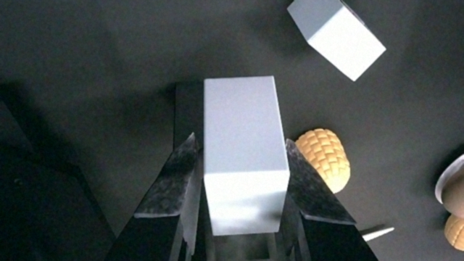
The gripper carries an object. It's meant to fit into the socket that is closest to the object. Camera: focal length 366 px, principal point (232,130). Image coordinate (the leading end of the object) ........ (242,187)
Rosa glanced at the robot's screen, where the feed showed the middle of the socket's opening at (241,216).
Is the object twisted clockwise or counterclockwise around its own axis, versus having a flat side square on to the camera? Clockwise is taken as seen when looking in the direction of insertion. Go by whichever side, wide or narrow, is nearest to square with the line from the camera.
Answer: counterclockwise
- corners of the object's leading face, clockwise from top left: (211,147), (267,144), (278,233), (212,237)
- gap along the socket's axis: 19.8 mm
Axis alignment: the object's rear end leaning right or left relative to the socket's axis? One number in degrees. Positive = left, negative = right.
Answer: 3.0
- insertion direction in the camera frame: [-0.05, 0.74, 0.67]
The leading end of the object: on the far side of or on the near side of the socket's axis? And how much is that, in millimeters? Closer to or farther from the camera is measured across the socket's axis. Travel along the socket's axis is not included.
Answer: 1.7 mm to the near side
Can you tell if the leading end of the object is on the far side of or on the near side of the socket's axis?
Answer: near side
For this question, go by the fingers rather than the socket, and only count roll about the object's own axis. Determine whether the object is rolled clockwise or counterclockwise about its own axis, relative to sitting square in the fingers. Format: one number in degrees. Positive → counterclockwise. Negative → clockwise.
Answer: 2.6
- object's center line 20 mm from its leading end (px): (242,154)
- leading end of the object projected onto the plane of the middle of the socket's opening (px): (238,220)
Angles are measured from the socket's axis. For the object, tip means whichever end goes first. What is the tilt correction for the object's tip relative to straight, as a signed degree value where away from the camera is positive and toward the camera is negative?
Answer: -9.9°
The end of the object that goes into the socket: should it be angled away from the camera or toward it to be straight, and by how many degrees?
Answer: Toward the camera, 9.9°
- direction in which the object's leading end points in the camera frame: [0.02, 0.62, 0.79]
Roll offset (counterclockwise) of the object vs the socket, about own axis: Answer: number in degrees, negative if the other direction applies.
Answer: -2.7
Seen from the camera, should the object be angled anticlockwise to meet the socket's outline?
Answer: Yes
